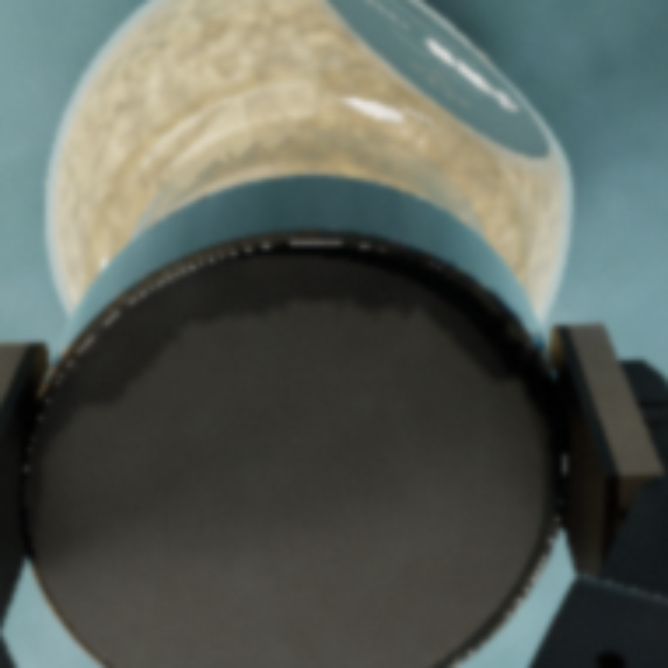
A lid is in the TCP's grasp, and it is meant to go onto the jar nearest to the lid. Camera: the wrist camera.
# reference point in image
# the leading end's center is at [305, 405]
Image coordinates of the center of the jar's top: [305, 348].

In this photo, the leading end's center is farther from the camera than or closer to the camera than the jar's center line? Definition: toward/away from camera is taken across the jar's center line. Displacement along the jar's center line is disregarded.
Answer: closer
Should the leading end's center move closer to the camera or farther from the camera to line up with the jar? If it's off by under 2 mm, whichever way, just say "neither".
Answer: farther
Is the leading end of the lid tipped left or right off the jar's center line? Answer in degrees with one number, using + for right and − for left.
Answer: -1
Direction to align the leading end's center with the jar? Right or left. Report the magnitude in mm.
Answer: left, 0.5 mm
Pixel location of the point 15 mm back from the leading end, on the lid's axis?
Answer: [303, 473]
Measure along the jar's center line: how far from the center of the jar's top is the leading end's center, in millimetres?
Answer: 25.0 mm
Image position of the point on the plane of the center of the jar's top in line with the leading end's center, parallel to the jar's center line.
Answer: [311, 312]
